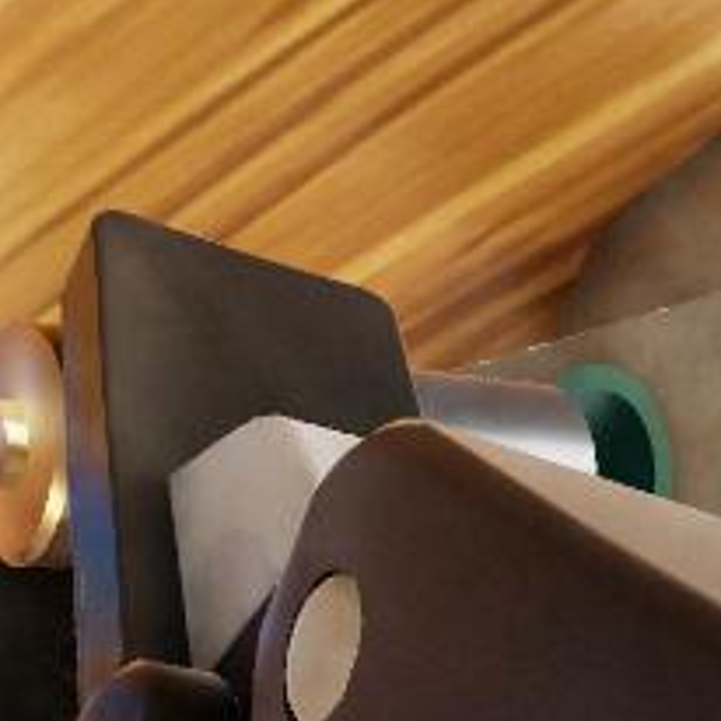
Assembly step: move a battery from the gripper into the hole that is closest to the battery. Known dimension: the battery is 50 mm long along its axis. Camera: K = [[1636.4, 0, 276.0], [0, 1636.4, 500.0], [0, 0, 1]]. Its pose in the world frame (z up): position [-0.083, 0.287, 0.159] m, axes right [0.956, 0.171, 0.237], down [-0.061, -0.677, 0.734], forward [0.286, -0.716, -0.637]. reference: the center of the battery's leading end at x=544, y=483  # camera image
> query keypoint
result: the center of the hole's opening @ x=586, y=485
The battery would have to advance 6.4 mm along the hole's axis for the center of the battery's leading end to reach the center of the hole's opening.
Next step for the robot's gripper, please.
Swing the battery's rear end 9° nearer to the camera, pivoting on its leading end. Then push it straight in.
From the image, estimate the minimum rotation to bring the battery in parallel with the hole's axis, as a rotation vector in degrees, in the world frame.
[1, 7, -6]
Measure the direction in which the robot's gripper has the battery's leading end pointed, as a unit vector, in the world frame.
[0.94, -0.31, -0.16]
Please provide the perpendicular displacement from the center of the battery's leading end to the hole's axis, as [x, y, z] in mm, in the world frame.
[-0.2, -0.2, -0.2]
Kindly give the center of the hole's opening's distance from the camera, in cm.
14.0 cm
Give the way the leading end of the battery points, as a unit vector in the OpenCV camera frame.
[0.81, 0.04, 0.59]
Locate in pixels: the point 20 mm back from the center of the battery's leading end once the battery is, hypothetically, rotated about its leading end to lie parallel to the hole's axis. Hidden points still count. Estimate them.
x=382, y=474
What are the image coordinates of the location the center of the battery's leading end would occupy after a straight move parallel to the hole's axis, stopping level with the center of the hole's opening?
x=589, y=485
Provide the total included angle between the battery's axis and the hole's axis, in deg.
9°
